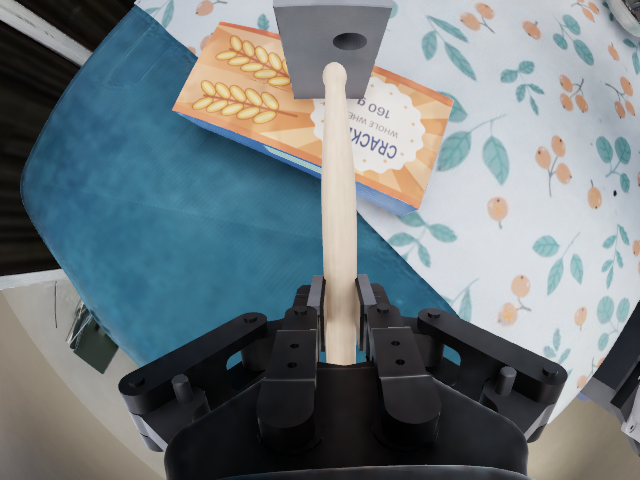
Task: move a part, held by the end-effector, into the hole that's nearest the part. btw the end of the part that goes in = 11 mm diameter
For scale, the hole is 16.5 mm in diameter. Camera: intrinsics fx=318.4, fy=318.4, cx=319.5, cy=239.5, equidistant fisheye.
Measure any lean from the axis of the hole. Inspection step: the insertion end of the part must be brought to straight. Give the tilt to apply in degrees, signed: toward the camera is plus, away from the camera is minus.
-9°

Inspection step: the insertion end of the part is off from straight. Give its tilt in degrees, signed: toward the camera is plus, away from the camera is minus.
9°

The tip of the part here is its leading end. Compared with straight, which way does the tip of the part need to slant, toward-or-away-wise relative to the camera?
Away from the camera

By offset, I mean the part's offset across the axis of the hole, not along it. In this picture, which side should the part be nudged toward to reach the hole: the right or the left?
It should be nudged toward the right.
